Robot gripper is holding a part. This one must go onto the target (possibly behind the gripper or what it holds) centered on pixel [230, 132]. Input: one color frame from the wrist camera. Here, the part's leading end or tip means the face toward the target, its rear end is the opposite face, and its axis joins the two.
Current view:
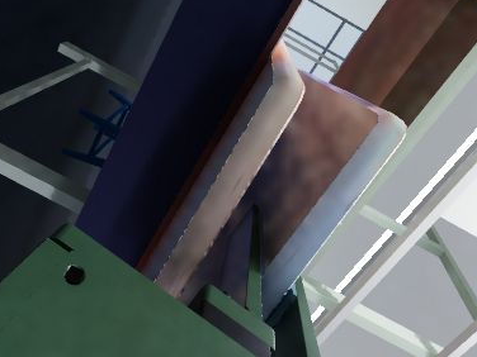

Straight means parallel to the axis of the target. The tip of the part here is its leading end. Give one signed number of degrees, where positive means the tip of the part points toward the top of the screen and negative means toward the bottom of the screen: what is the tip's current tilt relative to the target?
7.5
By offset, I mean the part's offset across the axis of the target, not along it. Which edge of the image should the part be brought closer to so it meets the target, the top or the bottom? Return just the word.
top
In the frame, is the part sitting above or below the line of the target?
Below
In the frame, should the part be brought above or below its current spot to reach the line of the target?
Above
